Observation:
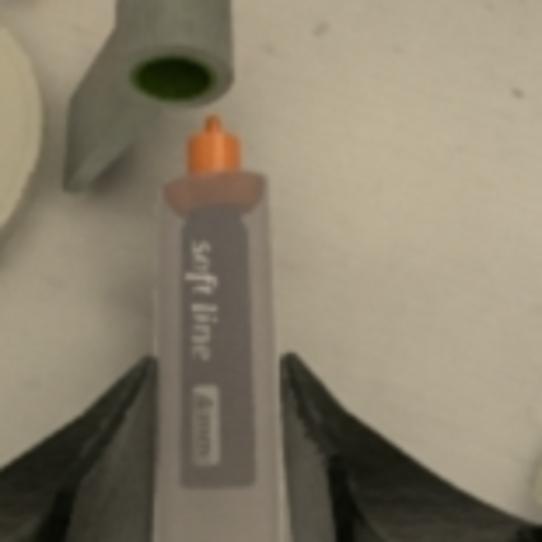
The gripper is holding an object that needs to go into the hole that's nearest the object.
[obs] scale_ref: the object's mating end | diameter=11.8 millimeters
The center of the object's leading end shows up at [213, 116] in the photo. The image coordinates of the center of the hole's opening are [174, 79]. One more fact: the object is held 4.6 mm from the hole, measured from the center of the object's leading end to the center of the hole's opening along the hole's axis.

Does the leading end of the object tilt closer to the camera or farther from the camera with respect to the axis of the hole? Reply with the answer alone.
Closer

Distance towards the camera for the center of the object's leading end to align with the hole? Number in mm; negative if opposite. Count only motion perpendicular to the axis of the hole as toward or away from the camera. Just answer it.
7.8

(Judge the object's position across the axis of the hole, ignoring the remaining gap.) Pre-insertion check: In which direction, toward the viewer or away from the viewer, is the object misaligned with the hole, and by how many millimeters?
Away from the viewer, 7.8 mm

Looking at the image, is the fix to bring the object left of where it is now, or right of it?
The fix is to bring it left.

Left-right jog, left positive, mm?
8.7 mm

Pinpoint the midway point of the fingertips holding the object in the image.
[215, 340]

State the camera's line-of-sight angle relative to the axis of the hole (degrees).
57°

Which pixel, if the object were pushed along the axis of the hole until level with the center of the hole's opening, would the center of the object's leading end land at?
[213, 98]
